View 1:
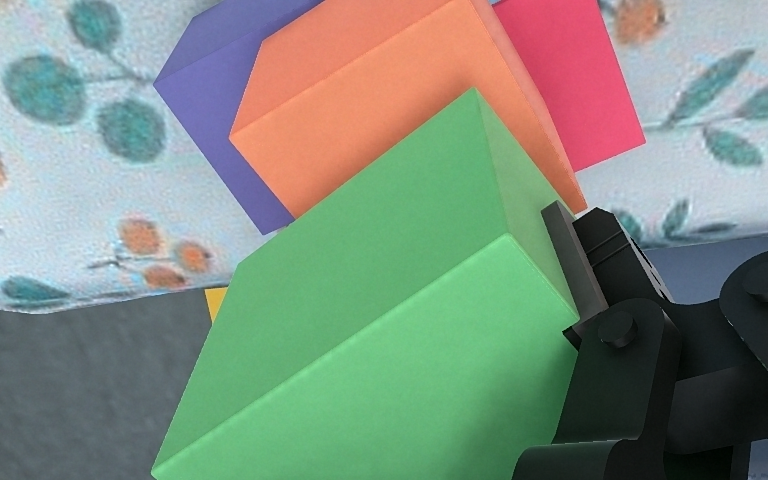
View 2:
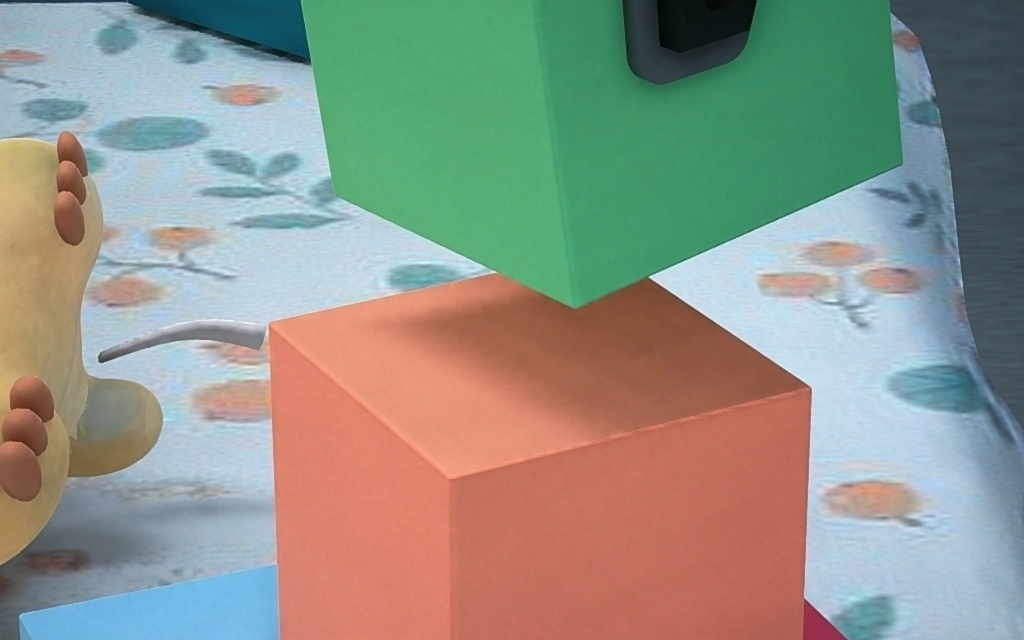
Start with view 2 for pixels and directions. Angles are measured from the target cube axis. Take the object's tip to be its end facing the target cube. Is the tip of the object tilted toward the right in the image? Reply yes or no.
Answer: yes
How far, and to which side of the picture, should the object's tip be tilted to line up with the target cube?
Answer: 7.6° to the left
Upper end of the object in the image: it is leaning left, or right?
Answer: left
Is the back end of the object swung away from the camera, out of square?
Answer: No
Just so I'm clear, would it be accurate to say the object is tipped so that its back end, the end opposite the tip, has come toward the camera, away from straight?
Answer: Yes
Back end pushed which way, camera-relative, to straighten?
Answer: Away from the camera.
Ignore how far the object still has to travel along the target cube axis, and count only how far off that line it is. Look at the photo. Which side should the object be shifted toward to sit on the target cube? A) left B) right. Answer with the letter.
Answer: A
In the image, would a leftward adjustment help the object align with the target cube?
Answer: Yes
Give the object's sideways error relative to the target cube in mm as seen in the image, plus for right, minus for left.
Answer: +13.5 mm
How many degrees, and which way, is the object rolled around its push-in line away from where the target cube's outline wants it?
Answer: 7.1° counterclockwise.
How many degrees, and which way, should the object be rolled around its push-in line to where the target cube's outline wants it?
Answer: 7.1° clockwise.
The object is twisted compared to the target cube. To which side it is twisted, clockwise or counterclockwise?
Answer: Counterclockwise
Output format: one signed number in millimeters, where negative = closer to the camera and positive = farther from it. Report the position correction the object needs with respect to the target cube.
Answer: -5.3
